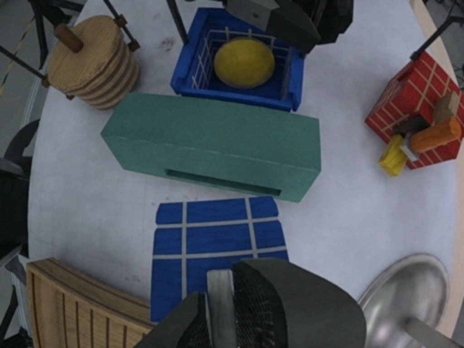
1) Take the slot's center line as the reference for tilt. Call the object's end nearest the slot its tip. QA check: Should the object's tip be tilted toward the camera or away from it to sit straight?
The tip should be tilted 13° toward the camera.
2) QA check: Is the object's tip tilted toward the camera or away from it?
The tip is tilted 13° away from the camera.
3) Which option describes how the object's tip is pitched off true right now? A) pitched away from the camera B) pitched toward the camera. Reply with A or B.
A
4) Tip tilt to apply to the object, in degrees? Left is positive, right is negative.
-14°
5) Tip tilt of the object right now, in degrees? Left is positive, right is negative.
+14°
